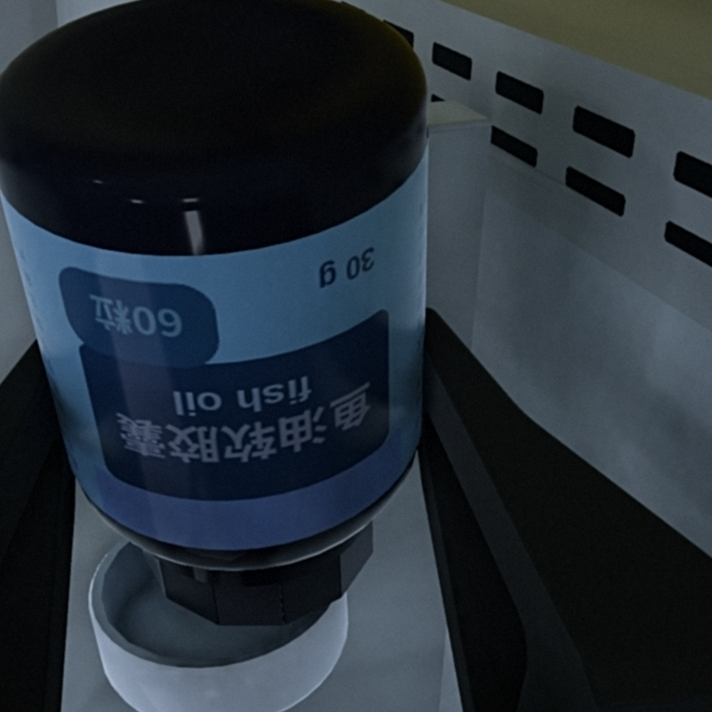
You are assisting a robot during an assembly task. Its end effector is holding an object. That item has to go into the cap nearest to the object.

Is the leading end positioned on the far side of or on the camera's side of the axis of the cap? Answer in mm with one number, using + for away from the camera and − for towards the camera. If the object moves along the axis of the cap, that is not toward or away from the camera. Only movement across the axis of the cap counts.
-4.0
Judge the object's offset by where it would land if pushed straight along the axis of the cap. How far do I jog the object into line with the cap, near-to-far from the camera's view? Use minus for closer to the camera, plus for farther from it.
+4.0 mm
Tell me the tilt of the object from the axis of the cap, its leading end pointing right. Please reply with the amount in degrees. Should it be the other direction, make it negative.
0.0
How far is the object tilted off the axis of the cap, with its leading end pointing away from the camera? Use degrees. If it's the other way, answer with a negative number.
+10.7
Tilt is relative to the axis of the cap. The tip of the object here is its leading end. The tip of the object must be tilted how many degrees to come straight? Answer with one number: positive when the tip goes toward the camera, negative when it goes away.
+10.7°
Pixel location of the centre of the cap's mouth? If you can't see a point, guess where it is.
[217, 574]
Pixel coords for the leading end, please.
[259, 531]
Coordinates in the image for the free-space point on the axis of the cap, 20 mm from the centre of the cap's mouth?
[202, 476]
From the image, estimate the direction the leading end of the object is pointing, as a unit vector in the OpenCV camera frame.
[0.05, 0.79, 0.61]
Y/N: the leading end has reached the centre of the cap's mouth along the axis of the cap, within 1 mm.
no
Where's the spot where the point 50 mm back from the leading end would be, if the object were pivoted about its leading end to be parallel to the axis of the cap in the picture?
[224, 247]
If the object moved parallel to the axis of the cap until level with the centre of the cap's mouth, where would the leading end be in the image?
[266, 582]
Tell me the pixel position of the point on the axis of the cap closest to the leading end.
[209, 523]
